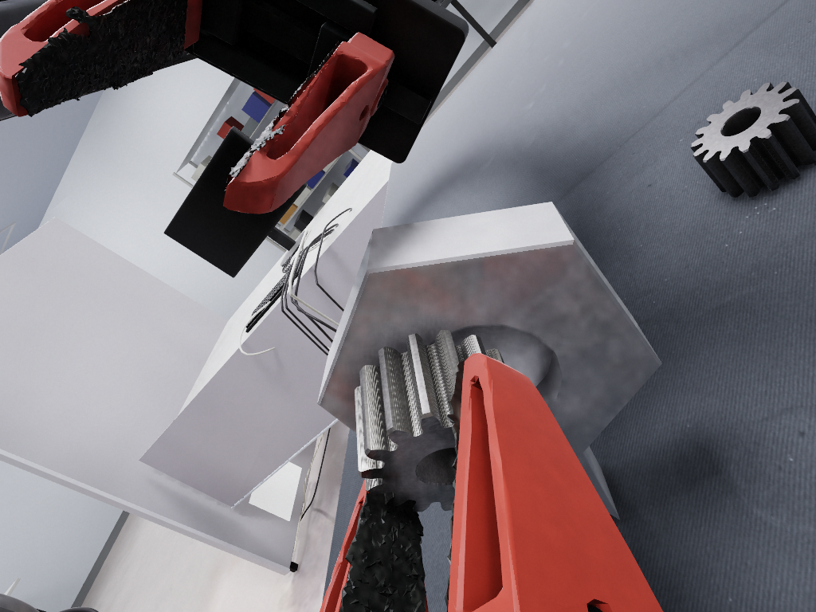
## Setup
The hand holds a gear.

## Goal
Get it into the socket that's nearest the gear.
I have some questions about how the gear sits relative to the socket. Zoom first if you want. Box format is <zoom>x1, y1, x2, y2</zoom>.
<zoom>180, 140, 600, 560</zoom>
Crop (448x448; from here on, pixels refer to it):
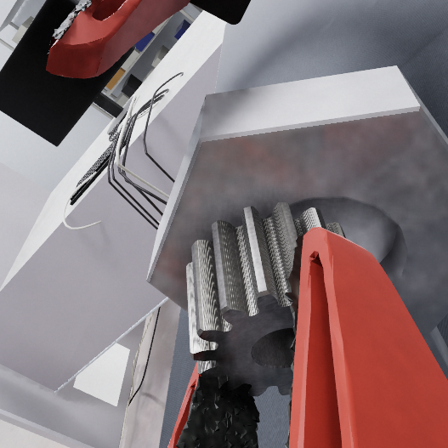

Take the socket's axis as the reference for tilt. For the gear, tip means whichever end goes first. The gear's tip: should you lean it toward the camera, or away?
away

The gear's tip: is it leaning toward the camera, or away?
toward

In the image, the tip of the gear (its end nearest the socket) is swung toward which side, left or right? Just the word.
left

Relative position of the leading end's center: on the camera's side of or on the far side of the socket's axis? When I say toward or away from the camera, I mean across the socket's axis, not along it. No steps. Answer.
camera's side
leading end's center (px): (268, 261)
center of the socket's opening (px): (323, 261)
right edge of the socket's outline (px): (407, 254)
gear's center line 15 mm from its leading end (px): (278, 309)
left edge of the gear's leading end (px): (187, 276)
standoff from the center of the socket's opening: 4.0 mm
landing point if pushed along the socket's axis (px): (267, 250)
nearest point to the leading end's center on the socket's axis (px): (325, 272)
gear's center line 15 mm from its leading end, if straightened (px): (269, 306)
